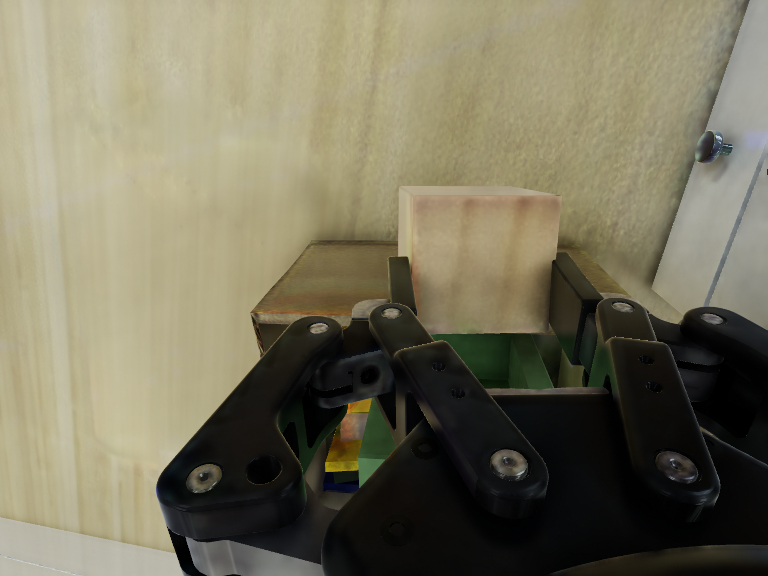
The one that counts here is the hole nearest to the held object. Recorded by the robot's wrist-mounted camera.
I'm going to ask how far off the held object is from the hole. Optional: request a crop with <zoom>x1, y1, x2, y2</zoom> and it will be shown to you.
<zoom>280, 150, 650, 520</zoom>
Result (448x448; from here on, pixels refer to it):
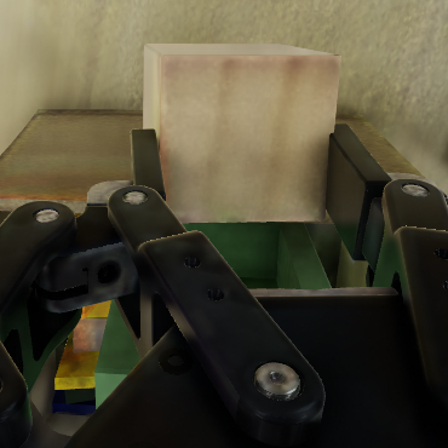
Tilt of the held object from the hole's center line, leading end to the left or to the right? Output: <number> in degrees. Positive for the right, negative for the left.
0
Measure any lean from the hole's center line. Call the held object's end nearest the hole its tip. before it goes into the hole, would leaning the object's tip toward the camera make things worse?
yes
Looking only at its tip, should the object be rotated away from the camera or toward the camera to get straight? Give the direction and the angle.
Away from the camera, 5°
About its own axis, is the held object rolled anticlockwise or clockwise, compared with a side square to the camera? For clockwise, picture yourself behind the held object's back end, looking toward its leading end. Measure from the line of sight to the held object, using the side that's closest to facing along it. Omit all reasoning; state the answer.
anticlockwise
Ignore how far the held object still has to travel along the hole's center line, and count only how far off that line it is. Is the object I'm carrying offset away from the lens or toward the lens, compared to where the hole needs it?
It's offset toward the lens.
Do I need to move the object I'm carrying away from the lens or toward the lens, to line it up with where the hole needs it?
I need to move it away from the lens.
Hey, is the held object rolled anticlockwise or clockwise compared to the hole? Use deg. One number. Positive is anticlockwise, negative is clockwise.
9
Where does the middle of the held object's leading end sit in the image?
(222, 194)
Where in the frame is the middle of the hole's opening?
(220, 254)
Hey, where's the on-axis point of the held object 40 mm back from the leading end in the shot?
(229, 69)
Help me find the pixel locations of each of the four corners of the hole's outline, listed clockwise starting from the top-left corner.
(155, 221), (280, 225), (304, 298), (146, 291)
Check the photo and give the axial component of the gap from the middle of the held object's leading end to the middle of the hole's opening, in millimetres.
27.7 mm
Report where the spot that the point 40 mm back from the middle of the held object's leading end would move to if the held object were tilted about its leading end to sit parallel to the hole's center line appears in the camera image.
(228, 70)
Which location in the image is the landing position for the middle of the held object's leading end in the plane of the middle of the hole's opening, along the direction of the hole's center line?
(219, 271)
